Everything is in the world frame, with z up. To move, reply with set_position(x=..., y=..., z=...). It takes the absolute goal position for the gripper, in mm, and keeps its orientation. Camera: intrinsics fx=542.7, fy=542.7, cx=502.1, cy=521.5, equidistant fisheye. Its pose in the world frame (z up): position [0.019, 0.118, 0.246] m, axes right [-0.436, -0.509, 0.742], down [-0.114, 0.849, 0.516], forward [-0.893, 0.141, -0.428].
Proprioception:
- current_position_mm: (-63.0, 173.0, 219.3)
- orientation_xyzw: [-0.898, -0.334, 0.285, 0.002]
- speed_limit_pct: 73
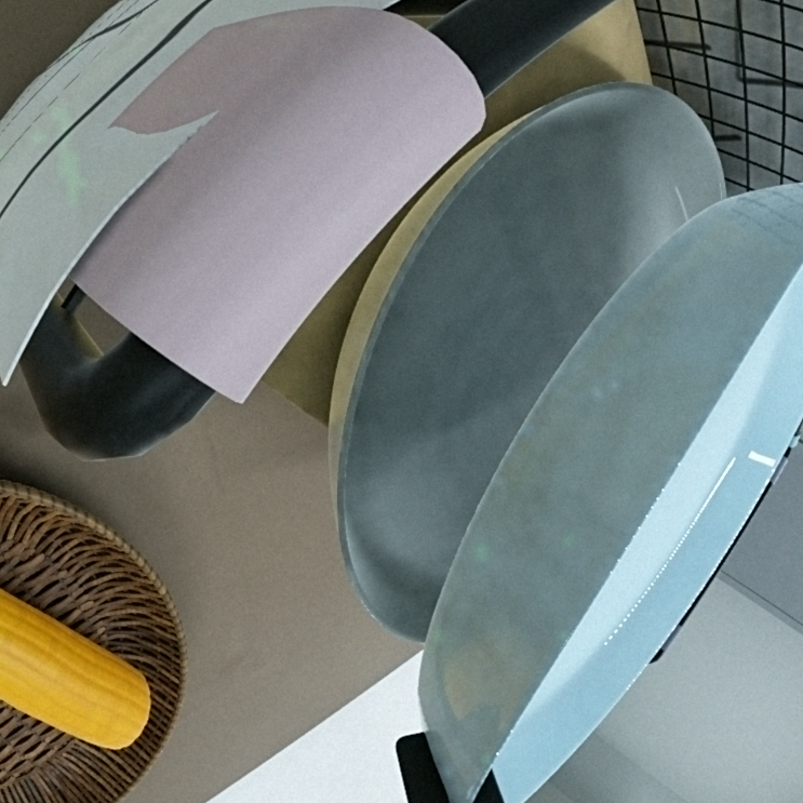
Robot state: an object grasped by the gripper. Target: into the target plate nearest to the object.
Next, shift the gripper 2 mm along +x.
set_position(x=-61.0, y=173.0, z=219.3)

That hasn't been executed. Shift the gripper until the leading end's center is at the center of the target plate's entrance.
set_position(x=-75.3, y=153.5, z=187.6)
